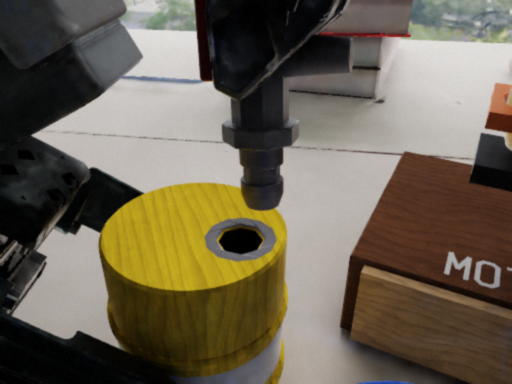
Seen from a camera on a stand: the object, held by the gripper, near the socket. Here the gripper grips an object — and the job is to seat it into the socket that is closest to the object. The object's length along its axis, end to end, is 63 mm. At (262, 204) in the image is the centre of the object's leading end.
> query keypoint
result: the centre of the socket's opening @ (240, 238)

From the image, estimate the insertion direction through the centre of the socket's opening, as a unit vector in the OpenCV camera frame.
[-0.01, 0.85, 0.53]

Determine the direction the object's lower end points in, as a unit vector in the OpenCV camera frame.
[0.03, 0.92, 0.39]

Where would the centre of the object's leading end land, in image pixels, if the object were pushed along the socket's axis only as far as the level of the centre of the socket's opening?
(261, 250)

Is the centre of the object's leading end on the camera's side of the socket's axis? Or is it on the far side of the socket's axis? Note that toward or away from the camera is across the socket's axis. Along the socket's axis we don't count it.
camera's side

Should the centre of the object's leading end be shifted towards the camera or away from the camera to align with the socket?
away

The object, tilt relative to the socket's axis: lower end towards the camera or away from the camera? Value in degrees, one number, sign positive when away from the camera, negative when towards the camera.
-8.9

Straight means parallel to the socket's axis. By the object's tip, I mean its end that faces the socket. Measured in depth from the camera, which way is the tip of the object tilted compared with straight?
Toward the camera

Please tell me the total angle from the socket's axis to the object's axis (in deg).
9.1
